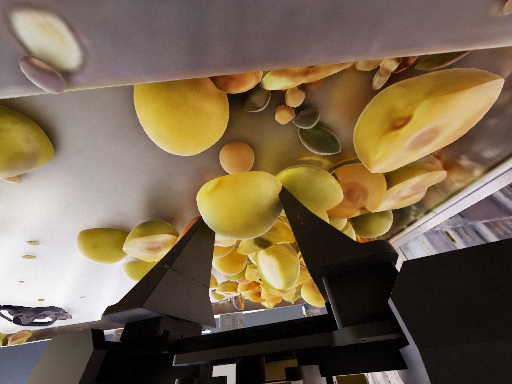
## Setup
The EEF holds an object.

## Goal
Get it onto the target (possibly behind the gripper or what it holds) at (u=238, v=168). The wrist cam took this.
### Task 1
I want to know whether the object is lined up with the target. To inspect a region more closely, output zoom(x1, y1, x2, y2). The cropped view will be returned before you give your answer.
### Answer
zoom(180, 130, 310, 260)
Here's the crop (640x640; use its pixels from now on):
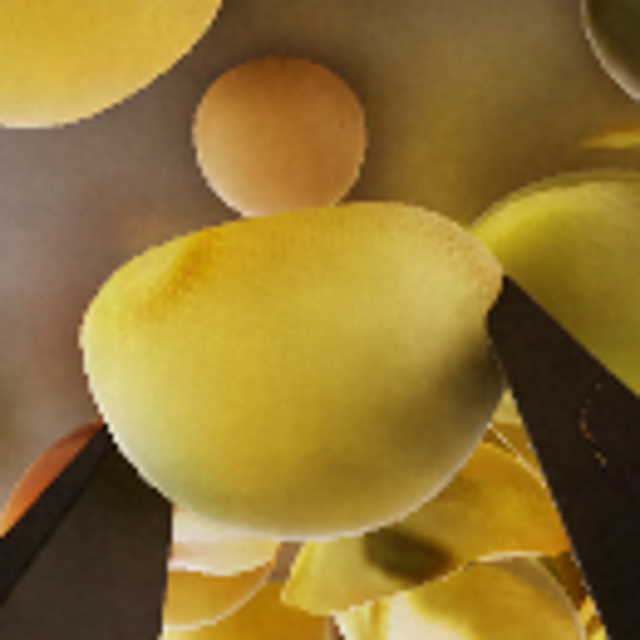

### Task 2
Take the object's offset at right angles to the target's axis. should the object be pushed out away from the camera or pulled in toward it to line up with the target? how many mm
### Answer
pulled in toward the camera, 3.4 mm
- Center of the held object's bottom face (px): x=300, y=333
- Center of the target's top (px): x=286, y=191
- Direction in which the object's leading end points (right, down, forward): [-0.14, -0.79, 0.60]
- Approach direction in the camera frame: [-0.13, -0.79, 0.60]
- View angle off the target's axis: 45 degrees
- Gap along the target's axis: 27.2 mm
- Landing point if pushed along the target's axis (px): x=288, y=205
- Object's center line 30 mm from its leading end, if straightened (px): x=317, y=515
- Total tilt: 1 degree
